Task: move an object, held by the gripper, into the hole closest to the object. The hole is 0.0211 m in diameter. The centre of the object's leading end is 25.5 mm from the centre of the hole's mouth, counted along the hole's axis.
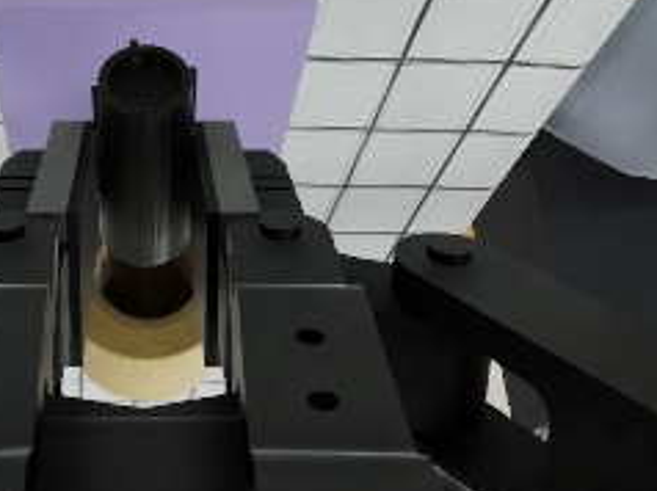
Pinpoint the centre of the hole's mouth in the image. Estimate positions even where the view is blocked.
(148,267)

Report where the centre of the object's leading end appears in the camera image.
(145,226)

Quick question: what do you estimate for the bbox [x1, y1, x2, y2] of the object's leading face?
[100, 188, 190, 267]

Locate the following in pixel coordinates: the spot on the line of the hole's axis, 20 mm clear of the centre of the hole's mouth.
(148,224)

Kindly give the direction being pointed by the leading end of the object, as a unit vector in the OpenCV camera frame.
[-0.01, 0.63, 0.78]

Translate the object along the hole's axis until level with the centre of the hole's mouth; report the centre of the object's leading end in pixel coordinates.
(145,281)

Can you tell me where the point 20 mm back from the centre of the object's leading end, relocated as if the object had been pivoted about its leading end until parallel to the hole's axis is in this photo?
(145,173)

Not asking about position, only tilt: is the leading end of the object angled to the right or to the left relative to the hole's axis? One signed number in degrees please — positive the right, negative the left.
0

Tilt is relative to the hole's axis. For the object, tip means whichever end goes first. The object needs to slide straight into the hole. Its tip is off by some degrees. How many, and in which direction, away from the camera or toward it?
5 degrees, toward the camera.

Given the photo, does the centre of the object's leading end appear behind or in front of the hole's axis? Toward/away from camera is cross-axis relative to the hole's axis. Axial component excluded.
In front

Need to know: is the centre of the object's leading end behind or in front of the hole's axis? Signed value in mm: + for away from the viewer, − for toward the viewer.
-2.9
